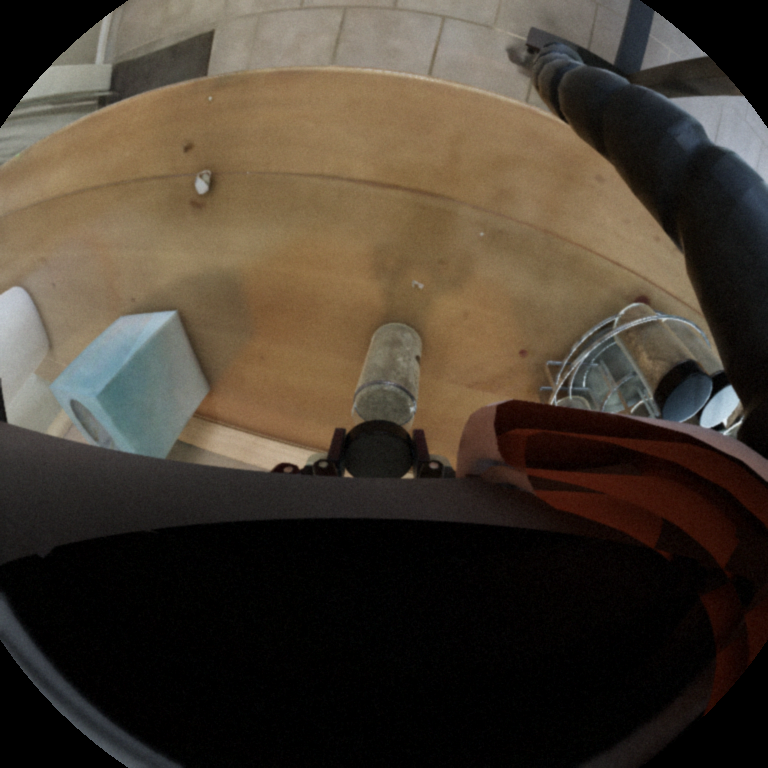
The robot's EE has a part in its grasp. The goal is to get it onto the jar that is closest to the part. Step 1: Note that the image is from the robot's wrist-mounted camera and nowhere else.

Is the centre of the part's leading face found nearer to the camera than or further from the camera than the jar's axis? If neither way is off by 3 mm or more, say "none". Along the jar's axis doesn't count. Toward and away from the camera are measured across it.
Further
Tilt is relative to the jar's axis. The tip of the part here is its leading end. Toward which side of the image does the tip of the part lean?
Left
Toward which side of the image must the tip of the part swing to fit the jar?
Right
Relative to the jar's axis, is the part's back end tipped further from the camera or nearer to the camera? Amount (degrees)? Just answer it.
Nearer, 12.8 degrees
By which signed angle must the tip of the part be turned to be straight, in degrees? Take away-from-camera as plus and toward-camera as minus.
-12.8°
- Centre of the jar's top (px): (382, 418)
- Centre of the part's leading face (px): (378, 447)
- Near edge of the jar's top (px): (386, 396)
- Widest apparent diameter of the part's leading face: 69 px
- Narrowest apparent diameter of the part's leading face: 52 px
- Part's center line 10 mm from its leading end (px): (378, 457)
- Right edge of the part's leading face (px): (411, 450)
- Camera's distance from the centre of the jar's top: 20.5 cm
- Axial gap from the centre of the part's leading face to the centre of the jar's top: 13.9 mm
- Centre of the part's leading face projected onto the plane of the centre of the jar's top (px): (381, 431)
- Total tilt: 14.8 degrees
